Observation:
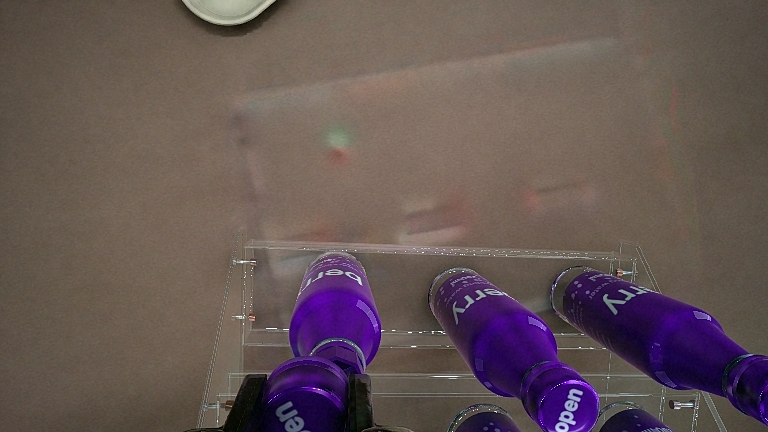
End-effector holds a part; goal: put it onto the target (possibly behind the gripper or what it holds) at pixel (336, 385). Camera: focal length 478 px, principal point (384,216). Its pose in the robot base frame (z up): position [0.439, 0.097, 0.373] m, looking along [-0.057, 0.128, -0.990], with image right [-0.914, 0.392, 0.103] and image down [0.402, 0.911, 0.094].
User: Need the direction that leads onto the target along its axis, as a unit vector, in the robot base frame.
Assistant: [0.00, 0.00, -1.00]
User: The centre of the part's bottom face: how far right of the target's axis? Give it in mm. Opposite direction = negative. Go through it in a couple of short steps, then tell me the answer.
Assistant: Leading end at (308,396), target at (336,385)
Gap along the axis ≈ 31.8 mm
Pushed straight on, it lands at (312,359)
Its miss has a component of 24.8 px left
Scale that way ≈ 2.52 px/mm
Offset = 24.8 / 2.52 = 9.8 mm
=> -9.8
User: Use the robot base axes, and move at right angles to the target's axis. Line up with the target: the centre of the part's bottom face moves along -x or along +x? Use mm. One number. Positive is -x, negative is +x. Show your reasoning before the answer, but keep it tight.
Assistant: Move right ≈ 9.8 mm, along [-0.89, 0.45, 0.00]
Move farther from the camera ≈ 10.7 mm, along [0.45, 0.89, 0.00]
x: 9.8 × -0.89 + 10.7 × 0.45 = -3.9 mm
=> 3.9
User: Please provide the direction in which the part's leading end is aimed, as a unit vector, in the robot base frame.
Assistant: [-0.07, -0.06, -1.00]
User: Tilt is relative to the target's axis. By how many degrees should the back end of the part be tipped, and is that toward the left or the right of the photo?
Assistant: 2°, toward the right.
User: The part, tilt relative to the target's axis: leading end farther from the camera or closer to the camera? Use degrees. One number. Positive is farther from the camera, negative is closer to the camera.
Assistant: -5
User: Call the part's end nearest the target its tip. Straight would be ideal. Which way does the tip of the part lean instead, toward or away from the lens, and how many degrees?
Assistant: Toward the lens, 5°
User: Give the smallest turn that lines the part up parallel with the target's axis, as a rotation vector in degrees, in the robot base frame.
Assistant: [3, -4, 0]
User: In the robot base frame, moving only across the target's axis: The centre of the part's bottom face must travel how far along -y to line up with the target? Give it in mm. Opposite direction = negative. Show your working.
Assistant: Move right ≈ 9.8 mm, along [-0.89, 0.45, 0.00]
Move farther from the camera ≈ 10.7 mm, along [0.45, 0.89, 0.00]
y: 9.8 × 0.45 + 10.7 × 0.89 = 13.9 mm
=> -13.9
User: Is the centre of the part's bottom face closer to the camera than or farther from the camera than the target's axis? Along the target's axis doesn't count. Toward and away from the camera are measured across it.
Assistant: closer
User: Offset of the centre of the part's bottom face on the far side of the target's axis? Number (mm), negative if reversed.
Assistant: -10.7
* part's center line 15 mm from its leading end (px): (303,423)
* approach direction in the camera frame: [-0.10, -0.09, 0.99]
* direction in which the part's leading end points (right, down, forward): [-0.06, -0.17, 0.98]
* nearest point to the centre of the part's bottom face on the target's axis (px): (336,427)
